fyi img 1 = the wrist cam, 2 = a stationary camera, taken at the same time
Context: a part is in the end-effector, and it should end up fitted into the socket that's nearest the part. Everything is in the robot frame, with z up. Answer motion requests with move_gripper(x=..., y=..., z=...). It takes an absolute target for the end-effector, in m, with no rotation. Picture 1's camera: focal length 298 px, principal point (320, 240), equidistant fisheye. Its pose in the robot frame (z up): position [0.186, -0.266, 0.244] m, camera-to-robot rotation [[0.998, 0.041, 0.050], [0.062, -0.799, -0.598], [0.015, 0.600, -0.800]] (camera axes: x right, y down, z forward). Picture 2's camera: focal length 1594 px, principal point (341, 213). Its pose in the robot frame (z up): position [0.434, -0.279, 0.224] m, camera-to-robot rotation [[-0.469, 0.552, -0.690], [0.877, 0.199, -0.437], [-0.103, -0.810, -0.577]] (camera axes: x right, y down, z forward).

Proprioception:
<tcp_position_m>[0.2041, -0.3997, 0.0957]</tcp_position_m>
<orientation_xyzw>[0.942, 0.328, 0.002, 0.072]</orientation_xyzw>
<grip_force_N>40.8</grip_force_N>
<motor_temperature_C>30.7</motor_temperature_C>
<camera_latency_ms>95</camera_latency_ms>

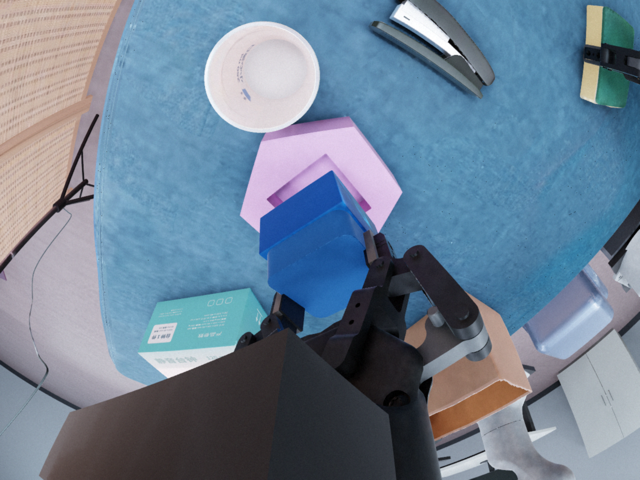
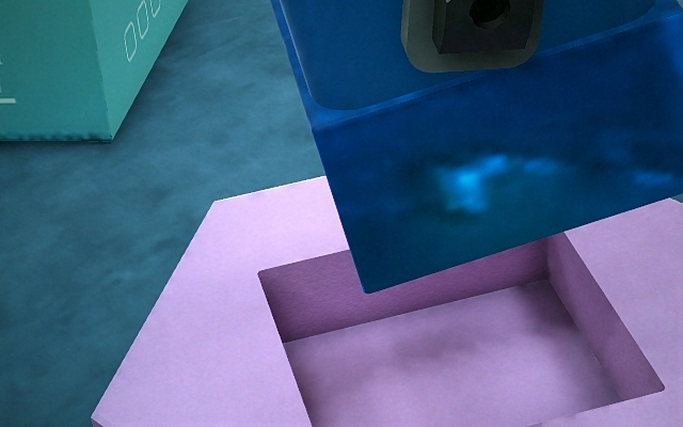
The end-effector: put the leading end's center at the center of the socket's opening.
move_gripper(x=0.2054, y=-0.4118, z=0.0459)
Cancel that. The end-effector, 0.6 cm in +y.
move_gripper(x=0.2041, y=-0.3937, z=0.0957)
